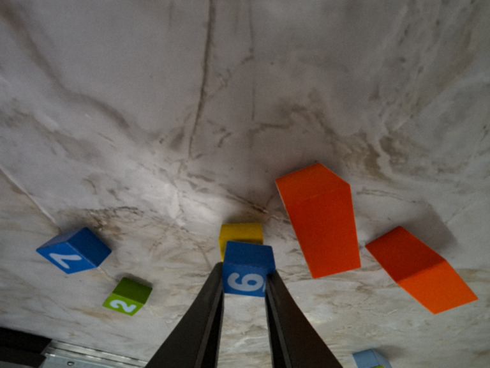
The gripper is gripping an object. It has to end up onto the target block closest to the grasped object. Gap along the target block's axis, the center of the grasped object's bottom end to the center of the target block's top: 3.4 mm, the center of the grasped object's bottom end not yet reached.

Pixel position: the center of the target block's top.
(241, 254)

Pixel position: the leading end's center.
(246, 257)

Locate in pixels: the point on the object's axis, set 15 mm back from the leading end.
(245, 281)

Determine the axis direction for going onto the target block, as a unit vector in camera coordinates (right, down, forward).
[0.00, -0.45, 0.89]

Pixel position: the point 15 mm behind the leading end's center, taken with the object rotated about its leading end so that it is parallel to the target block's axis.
(246, 282)

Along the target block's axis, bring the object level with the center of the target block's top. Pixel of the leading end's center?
(246, 253)

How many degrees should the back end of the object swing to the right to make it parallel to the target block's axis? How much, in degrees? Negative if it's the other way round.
1

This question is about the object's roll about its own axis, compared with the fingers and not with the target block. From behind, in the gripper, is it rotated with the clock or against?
with

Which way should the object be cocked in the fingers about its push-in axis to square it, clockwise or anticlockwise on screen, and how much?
anticlockwise, 9°

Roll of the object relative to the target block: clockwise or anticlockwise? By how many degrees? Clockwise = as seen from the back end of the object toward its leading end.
clockwise, 11 degrees

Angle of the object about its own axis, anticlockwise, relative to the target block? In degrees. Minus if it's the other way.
-11
